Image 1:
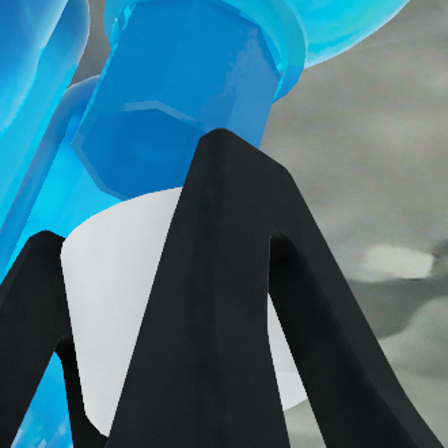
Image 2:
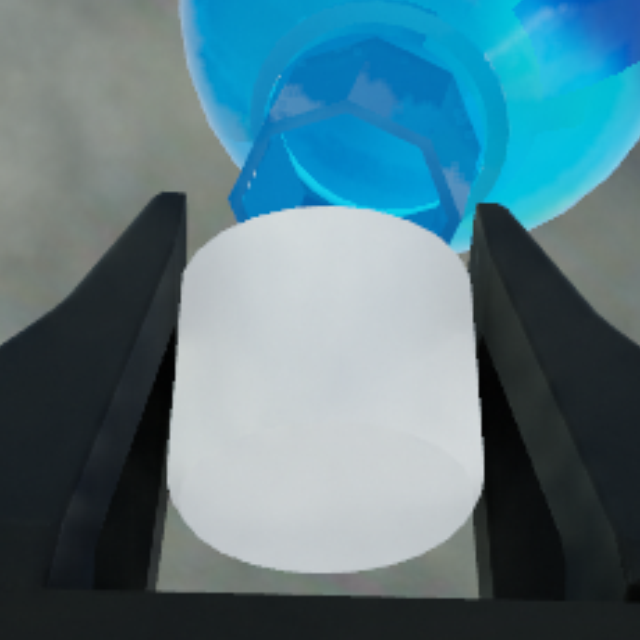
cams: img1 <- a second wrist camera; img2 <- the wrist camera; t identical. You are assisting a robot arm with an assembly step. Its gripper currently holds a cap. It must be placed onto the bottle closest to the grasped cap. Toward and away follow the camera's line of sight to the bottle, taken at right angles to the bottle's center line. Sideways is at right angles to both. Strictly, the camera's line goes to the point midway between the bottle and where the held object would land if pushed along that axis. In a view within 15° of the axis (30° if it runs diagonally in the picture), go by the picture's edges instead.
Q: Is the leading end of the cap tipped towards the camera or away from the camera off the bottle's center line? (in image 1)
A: Towards
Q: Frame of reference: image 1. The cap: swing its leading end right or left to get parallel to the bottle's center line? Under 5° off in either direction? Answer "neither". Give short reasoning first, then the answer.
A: Leading end at (172, 238)
10 mm back along its center line: (186, 306)
If it were straight, that would be at (152, 298)
The difference has a component of 35.5 px right
At about 7.58 px/mm, that's 35.5 / 7.58 = 4.7 mm
Its tail end leans asin(4.7 / 10) = 28° that way, so its leading end points left
So: Right
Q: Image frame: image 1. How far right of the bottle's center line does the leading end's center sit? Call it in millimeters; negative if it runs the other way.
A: 5.2
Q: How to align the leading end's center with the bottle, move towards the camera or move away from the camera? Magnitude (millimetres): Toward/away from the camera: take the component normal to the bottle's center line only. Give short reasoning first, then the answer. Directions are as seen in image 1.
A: Image 1: leading end at (172, 238), bottle at (158, 163)
Image 2: leading end at (325, 298), bottle at (343, 209)
Let g be the gap along the axis, d the offset away from image 1's camera, and s the offset to the right in image 1
s ≈ 5.2 mm
In image 1 it looks 8.9 mm out along the axis: 0.8 g + 0.6 d - 0.01 s = 8.9
In image 2 it looks 1.7 mm across the axis (right is positive): -0.62 d + 0.79 s = 1.7
Solving: g = 8.3 mm, d = 3.9 mm
So: 3.9 mm towards
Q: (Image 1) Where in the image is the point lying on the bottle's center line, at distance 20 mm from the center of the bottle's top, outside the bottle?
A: (114, 281)
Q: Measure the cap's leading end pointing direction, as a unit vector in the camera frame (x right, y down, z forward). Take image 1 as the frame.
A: [-0.18, -0.90, 0.41]
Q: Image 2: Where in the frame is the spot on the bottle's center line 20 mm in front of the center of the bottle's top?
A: (309, 293)
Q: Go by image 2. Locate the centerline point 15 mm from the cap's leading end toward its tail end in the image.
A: (326, 421)
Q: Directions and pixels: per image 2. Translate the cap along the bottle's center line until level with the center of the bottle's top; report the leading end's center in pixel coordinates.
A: (338, 264)
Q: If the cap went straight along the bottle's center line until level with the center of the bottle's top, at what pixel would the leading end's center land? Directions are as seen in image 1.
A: (187, 191)
